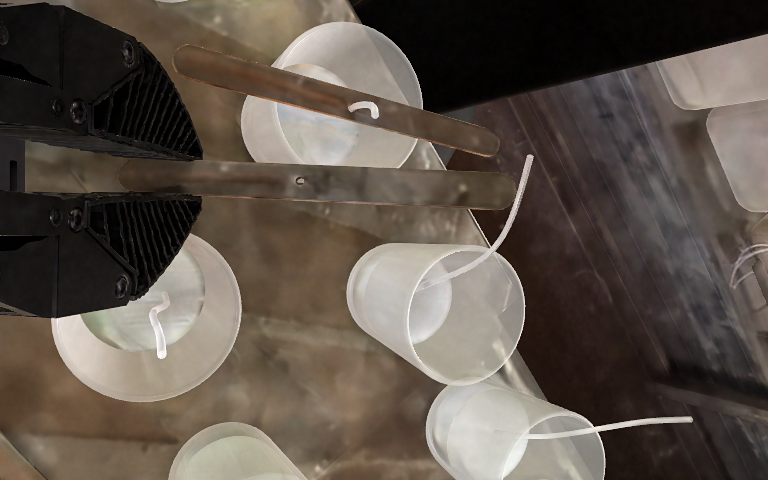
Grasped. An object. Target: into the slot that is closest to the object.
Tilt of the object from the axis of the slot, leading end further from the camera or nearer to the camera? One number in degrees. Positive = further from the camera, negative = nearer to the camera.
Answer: 1
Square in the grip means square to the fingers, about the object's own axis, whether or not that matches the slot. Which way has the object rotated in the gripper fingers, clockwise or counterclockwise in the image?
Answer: Clockwise
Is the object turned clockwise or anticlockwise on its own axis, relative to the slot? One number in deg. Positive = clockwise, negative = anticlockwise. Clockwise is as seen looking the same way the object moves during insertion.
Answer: 11
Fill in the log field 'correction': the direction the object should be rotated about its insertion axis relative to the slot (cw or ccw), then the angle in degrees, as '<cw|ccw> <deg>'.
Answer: ccw 11
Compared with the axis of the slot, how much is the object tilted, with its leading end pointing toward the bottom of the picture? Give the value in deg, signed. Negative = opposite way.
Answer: -1
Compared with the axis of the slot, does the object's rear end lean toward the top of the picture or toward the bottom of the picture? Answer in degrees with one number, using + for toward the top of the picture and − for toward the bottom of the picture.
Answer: -1
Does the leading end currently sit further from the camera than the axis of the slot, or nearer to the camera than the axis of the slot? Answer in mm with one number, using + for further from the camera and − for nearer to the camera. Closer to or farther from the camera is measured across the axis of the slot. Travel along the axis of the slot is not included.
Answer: 0
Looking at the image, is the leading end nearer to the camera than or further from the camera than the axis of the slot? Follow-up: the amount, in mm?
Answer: 0 mm
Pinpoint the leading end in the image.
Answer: [119, 174]
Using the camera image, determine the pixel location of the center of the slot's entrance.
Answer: [13, 179]
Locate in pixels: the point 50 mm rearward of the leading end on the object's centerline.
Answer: [278, 181]
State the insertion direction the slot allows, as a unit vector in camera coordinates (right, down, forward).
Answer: [-1.00, -0.03, 0.09]
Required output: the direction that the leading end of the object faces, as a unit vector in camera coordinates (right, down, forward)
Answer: [-0.99, -0.05, 0.11]
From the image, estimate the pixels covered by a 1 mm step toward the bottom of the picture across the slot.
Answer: 3.2
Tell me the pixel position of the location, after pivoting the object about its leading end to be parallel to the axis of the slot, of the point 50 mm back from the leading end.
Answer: [279, 178]
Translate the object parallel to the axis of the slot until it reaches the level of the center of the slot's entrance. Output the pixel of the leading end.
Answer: [14, 171]
